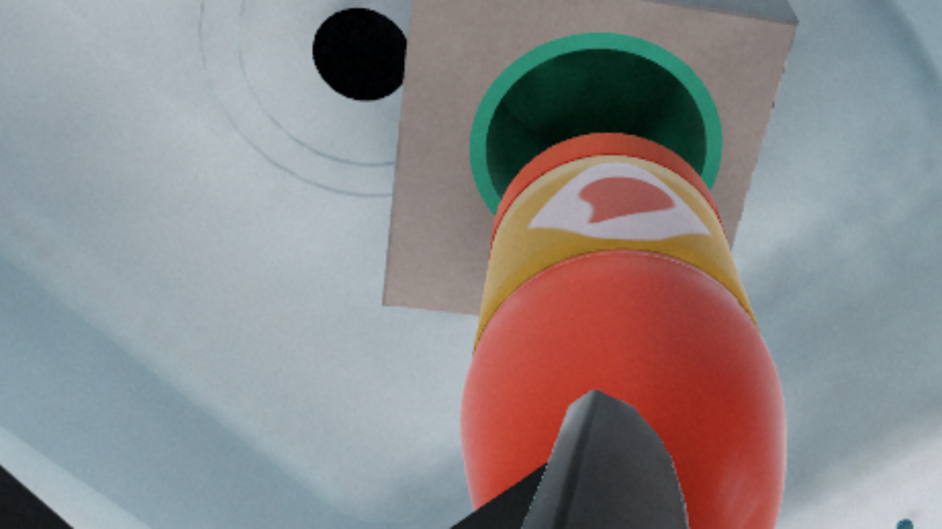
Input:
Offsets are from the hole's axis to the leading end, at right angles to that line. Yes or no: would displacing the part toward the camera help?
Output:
Yes
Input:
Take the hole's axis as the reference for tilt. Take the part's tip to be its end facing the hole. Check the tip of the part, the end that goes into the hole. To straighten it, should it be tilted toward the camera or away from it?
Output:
Toward the camera
